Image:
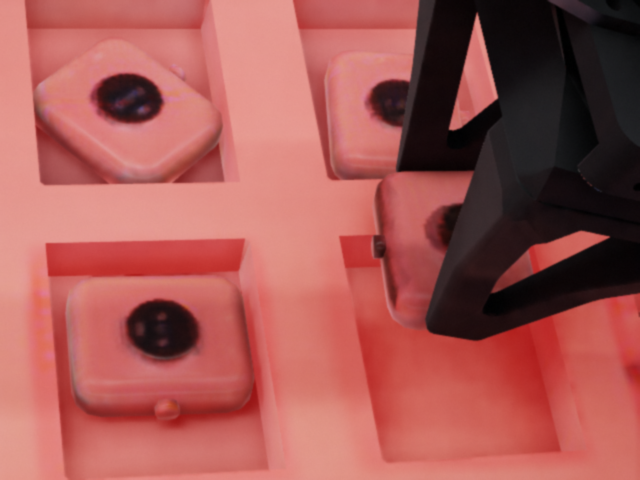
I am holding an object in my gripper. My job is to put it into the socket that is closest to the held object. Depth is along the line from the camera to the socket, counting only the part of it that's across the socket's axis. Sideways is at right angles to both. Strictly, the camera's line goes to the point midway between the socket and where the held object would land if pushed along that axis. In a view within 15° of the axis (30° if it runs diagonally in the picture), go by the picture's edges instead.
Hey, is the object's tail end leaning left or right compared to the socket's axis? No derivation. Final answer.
left
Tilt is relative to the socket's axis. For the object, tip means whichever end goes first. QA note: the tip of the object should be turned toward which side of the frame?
Left
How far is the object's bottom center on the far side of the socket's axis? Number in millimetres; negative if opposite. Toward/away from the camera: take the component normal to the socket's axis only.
16
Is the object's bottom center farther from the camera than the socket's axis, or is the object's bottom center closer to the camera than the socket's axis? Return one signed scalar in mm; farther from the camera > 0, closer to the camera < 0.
16
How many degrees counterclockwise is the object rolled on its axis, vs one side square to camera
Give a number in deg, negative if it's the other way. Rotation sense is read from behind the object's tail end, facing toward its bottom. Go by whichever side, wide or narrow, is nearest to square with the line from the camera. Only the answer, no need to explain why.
23
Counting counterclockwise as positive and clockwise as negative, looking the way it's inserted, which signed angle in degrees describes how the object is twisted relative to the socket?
-3°
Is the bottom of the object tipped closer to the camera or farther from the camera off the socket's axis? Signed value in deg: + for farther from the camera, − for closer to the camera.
2
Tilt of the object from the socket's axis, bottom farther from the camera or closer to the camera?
farther
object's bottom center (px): (450,257)
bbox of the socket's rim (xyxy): [337, 230, 588, 463]
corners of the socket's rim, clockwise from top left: (337,234), (529,230), (588,452), (382,463)
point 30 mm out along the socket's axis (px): (492,267)
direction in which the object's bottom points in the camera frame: [-0.12, 0.57, 0.81]
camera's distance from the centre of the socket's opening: 42.0 cm
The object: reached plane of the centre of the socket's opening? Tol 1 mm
no
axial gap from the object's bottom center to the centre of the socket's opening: 7 mm
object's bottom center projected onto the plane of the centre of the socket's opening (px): (444,273)
